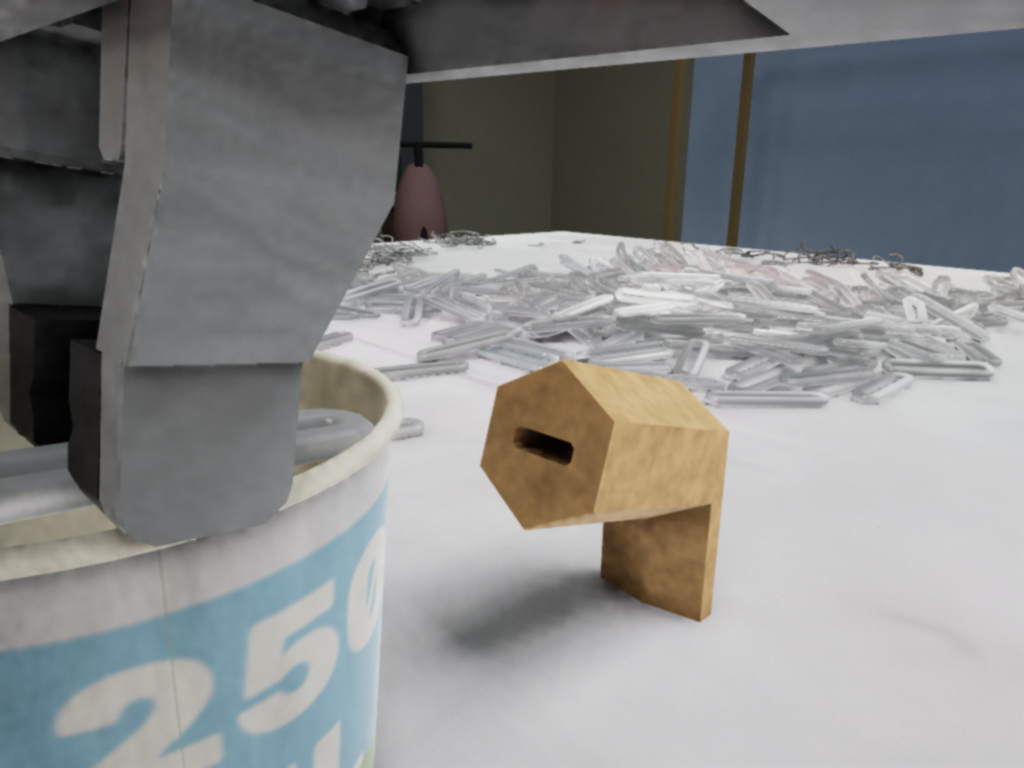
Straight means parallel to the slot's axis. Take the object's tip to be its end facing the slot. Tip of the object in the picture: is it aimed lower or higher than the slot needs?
higher
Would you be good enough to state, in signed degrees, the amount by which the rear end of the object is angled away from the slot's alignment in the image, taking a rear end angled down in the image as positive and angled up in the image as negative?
+10.7°
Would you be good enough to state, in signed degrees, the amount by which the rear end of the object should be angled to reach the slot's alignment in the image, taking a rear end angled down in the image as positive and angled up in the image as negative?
-10.7°
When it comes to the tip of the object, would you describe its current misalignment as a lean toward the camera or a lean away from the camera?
Toward
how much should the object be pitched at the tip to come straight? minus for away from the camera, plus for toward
-3.7°
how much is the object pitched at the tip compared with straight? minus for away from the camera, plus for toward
+3.7°
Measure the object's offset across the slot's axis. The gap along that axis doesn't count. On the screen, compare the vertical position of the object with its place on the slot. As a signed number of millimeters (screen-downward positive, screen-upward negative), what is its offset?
-2.0 mm
